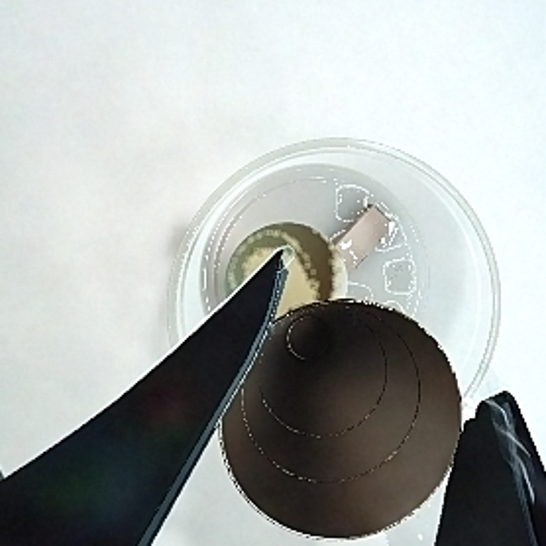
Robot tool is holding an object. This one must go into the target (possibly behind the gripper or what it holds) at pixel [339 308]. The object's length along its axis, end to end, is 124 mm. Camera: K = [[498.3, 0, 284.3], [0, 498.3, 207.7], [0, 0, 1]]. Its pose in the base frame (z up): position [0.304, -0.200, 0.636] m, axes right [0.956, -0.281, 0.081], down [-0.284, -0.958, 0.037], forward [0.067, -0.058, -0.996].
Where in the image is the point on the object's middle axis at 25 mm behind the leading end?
[291, 296]

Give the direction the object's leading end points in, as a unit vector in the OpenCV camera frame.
[-0.08, -0.05, 1.00]

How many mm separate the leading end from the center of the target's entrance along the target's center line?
Unclear from this far: roughly 0 to 21 mm. A closer look would help.

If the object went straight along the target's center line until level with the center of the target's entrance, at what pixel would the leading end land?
[284, 279]

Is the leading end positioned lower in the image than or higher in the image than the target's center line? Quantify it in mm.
13.3 mm higher

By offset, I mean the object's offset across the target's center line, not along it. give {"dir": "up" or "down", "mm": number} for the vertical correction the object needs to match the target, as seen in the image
{"dir": "down", "mm": 13.3}

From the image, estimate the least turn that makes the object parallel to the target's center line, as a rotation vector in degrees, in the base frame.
[0, 0, 0]

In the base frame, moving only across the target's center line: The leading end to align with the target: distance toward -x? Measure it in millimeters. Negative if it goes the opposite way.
-19.8

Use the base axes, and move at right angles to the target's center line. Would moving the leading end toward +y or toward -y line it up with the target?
-y

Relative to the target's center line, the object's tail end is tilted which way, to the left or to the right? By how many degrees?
0.2° left

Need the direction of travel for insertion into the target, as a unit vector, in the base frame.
[0.00, 0.00, -1.00]

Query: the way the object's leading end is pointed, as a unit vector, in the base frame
[0.01, 0.01, -1.00]
